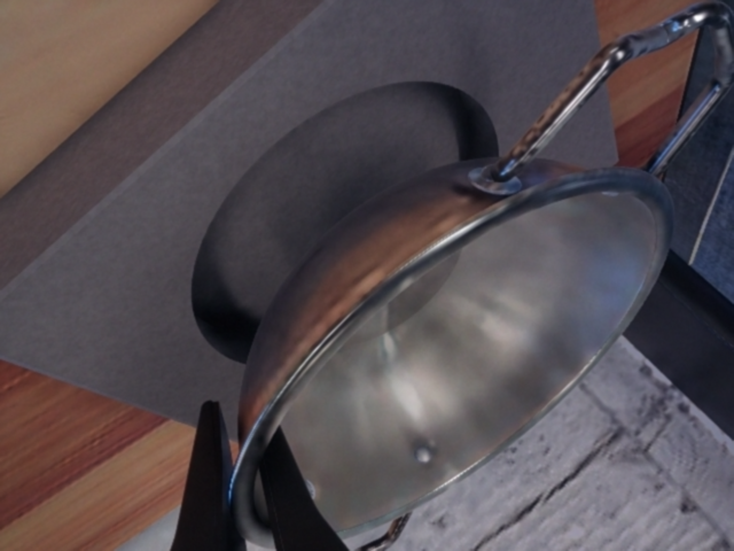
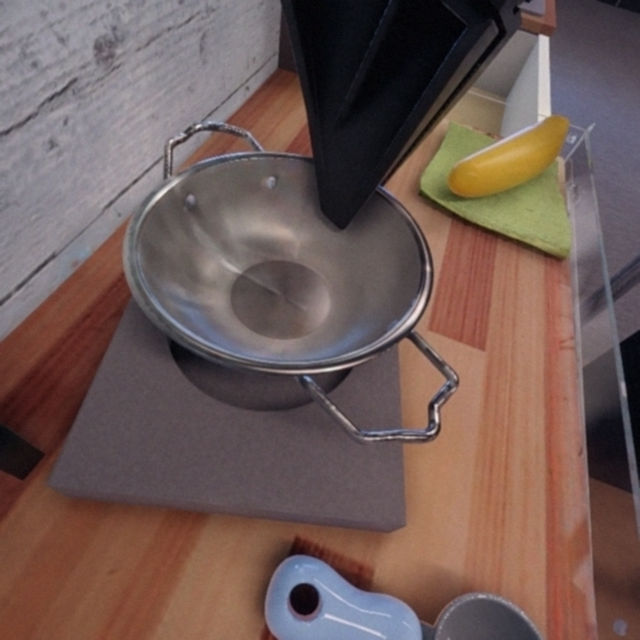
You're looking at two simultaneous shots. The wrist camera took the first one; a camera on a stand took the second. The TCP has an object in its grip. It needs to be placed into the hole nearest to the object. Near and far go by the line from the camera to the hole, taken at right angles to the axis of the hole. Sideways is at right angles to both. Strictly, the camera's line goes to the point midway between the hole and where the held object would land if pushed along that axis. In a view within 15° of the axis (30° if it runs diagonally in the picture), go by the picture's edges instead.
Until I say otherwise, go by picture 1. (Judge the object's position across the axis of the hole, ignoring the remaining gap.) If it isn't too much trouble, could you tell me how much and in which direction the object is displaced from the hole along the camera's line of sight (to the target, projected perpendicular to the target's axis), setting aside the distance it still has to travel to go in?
3.9 mm toward the camera
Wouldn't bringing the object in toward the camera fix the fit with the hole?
No
